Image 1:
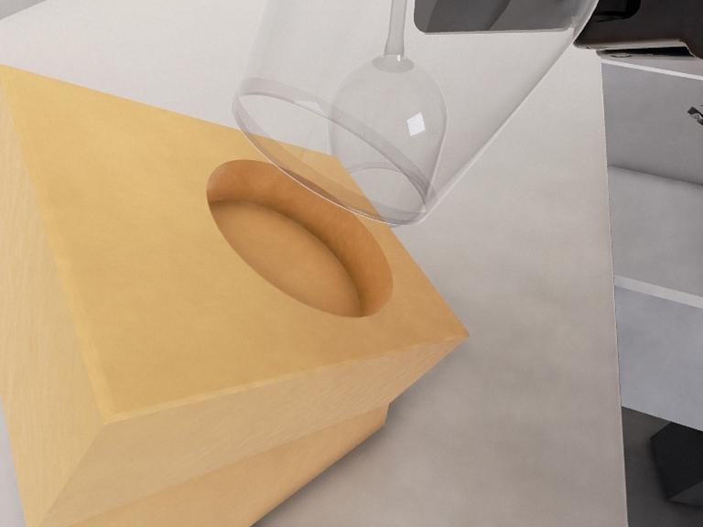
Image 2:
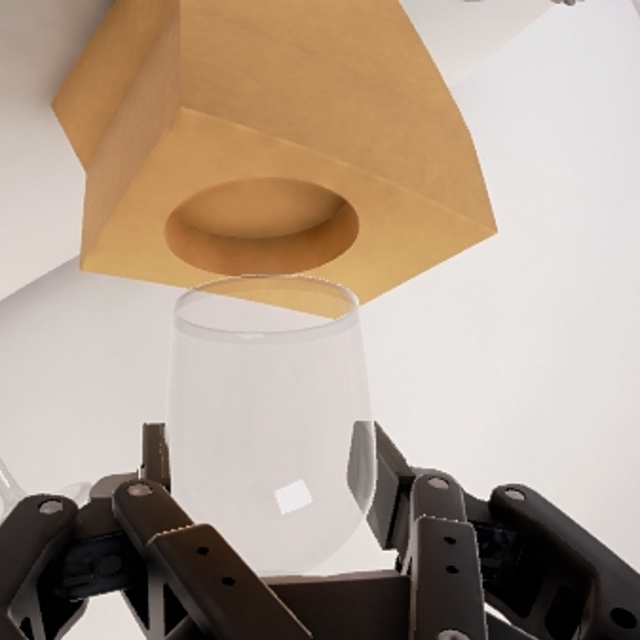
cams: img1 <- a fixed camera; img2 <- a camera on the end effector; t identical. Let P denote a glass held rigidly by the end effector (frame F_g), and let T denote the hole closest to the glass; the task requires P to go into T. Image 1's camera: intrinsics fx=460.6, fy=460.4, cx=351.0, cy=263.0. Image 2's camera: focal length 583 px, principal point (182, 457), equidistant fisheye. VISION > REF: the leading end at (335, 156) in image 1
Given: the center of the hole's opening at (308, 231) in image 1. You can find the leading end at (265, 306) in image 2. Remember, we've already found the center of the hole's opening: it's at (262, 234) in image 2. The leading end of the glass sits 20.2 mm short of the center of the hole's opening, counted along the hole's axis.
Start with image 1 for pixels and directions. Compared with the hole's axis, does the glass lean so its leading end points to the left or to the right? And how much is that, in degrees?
5 degrees right
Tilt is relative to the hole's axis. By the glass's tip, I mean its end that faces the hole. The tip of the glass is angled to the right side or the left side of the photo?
It is angled to the right side.
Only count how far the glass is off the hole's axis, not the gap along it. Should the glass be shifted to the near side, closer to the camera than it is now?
Yes
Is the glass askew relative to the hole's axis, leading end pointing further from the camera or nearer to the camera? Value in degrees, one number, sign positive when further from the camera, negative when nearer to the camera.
-1
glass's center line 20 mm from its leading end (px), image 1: (379, 79)
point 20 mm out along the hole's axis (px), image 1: (353, 173)
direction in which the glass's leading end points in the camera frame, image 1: [-0.50, 0.73, 0.47]
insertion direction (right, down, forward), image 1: [-0.58, 0.66, 0.48]
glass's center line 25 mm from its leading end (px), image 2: (268, 394)
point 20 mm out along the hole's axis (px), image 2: (266, 297)
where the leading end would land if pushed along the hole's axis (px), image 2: (261, 244)
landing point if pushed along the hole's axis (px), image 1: (291, 216)
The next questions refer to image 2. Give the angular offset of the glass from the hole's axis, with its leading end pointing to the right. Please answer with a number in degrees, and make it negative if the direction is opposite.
+1
